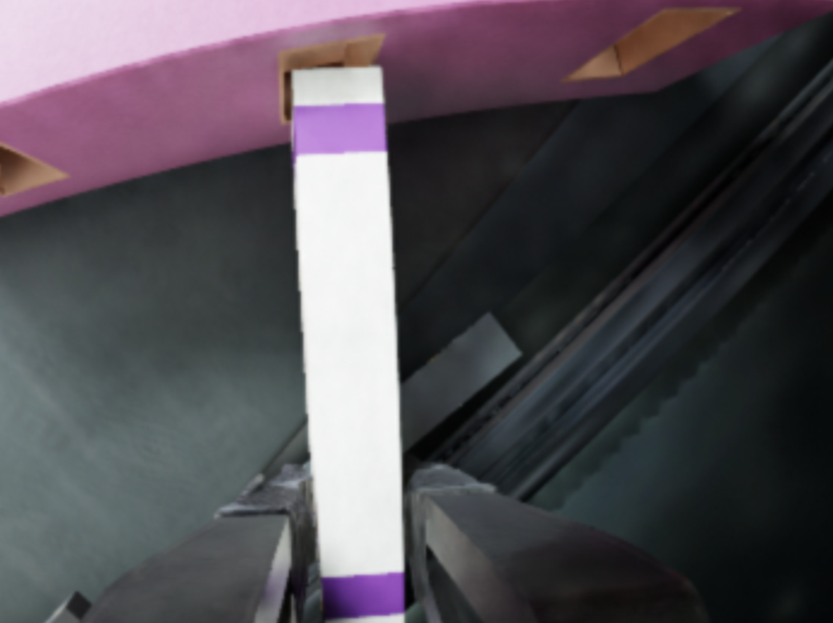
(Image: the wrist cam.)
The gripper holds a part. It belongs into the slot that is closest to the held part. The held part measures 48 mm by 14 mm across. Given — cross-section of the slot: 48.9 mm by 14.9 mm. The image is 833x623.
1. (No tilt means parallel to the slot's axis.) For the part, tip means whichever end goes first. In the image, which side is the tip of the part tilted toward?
Right
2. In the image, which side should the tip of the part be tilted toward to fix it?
Left
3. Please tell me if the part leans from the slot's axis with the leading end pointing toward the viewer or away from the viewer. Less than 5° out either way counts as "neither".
neither
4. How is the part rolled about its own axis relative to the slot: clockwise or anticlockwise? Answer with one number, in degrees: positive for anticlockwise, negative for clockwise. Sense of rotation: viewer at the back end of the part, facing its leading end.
0.3
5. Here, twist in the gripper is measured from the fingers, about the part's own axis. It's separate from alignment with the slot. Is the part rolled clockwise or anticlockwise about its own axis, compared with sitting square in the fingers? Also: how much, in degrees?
0.1° clockwise
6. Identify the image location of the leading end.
(329, 100)
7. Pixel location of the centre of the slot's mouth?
(324, 86)
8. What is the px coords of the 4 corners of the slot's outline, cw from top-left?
(283, 55), (379, 38), (353, 108), (284, 121)
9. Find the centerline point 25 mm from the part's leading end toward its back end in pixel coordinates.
(336, 232)
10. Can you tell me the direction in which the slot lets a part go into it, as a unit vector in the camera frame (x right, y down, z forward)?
[-0.21, -0.95, -0.22]
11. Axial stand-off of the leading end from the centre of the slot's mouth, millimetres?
2 mm
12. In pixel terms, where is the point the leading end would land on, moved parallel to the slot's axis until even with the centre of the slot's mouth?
(326, 89)
